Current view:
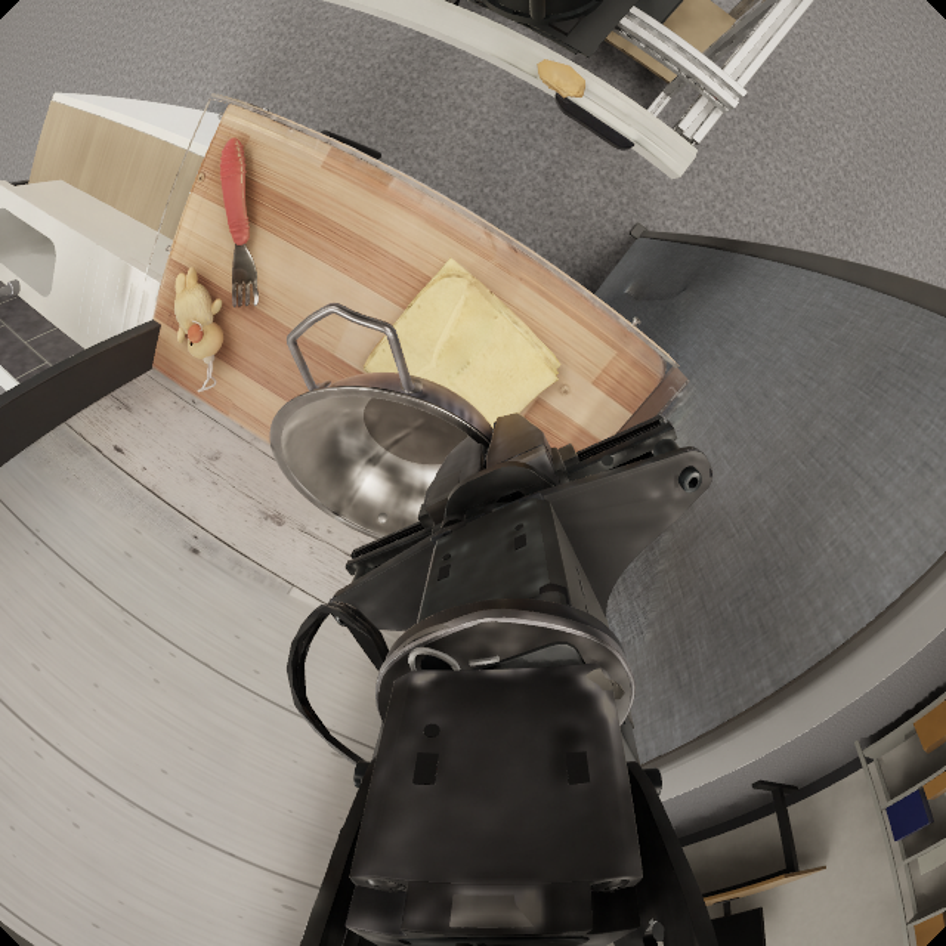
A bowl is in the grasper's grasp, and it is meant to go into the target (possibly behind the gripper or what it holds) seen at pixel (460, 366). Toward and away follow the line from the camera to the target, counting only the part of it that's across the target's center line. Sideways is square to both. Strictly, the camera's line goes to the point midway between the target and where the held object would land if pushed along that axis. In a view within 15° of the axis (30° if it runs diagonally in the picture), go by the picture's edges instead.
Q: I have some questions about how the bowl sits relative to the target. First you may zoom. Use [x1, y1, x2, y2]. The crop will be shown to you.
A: [280, 190, 650, 560]
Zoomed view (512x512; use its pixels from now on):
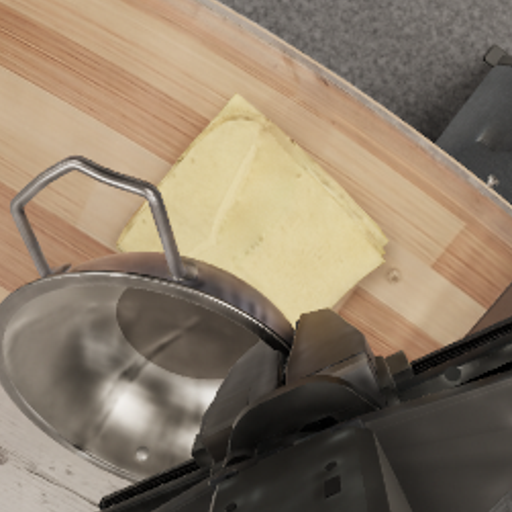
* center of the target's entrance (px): [250, 243]
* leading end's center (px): [186, 328]
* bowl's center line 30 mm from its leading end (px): [155, 408]
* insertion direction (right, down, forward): [0.12, -0.51, 0.85]

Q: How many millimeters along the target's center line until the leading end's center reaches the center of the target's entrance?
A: Unclear at this size: probably 120 to 154 mm. A closer look would help.
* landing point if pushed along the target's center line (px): [252, 208]
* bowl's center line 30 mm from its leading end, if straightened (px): [159, 377]

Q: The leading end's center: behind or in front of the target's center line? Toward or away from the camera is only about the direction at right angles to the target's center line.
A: in front

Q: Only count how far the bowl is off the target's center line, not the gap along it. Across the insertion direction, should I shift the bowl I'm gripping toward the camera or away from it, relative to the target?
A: I should shift it away from the camera.

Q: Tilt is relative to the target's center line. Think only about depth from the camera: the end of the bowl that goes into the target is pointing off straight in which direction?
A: Toward the camera

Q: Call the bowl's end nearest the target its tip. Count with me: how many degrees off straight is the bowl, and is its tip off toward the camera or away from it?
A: 21 degrees, toward the camera.
